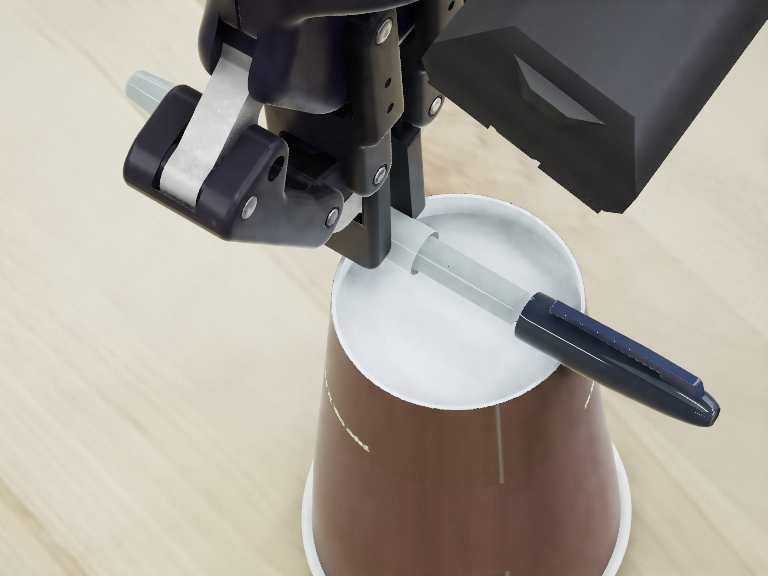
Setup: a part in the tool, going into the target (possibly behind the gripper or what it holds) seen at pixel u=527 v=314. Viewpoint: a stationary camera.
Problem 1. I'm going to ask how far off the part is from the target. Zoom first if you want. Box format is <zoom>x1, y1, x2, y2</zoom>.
<zoom>380, 220, 550, 390</zoom>
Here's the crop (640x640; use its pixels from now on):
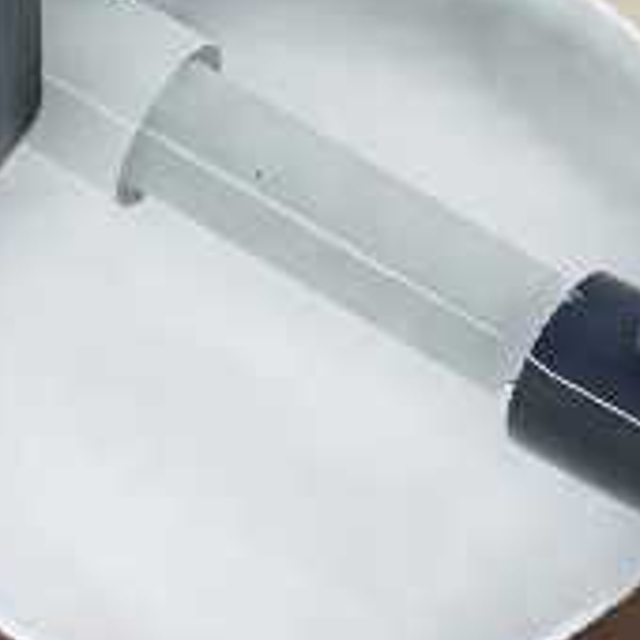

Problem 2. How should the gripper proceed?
Swing the part's rear end 3 degrees to the far side, pivoting on its leading end. Move the part 1.6 mm to the near side. Then push it straight in.

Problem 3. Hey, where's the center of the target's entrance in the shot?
[556, 356]

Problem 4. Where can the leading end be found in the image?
[524, 333]

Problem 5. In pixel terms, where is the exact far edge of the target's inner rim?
[576, 367]

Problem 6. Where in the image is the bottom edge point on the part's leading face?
[488, 396]

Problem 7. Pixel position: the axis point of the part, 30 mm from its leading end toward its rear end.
[125, 100]

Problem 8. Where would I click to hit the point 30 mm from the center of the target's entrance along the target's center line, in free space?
[154, 136]

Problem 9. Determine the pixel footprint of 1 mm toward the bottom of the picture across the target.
16.1

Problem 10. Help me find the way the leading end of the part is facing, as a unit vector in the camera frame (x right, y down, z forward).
[0.83, 0.49, -0.28]

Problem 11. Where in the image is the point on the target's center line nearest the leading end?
[516, 334]

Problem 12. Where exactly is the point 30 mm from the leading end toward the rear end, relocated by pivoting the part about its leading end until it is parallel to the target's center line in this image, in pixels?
[125, 115]

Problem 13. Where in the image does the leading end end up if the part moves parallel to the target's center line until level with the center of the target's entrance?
[564, 355]
